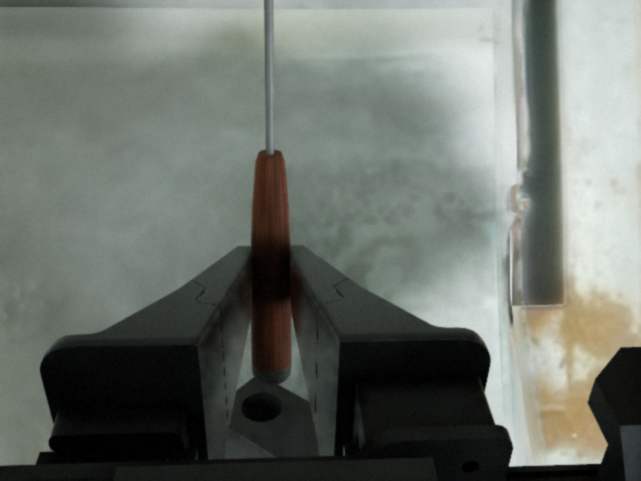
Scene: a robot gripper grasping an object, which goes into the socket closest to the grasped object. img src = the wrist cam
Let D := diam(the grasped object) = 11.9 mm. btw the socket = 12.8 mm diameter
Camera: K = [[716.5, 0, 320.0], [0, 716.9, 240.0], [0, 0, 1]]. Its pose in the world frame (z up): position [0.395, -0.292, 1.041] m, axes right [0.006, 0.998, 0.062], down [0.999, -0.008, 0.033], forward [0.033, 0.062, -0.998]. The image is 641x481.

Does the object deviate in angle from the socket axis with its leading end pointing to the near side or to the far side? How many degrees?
Near side, 3 degrees
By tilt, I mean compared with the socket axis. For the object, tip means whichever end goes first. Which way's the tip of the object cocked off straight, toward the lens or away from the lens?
Toward
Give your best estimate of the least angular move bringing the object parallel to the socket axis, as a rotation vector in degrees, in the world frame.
[0, 3, 0]
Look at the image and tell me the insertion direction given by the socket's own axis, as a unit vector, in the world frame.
[0.88, 0.00, -0.47]
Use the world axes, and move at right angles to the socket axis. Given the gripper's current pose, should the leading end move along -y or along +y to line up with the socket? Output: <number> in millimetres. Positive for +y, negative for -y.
-3.2
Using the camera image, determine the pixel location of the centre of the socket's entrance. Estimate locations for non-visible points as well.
(262, 406)
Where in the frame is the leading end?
(272, 375)
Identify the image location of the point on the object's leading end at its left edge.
(253, 375)
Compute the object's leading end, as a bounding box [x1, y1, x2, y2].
[253, 363, 291, 387]
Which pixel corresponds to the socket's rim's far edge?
(262, 392)
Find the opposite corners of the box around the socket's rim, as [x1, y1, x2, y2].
[241, 392, 283, 421]
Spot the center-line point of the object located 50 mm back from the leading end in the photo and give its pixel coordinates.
(271, 224)
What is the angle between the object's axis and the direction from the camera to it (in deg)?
53 degrees
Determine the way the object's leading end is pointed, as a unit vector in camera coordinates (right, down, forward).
[-0.02, 0.89, 0.45]
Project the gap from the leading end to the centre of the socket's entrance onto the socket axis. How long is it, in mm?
12.4 mm
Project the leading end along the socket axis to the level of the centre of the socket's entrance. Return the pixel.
(272, 406)
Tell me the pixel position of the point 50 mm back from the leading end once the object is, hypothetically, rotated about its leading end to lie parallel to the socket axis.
(270, 229)
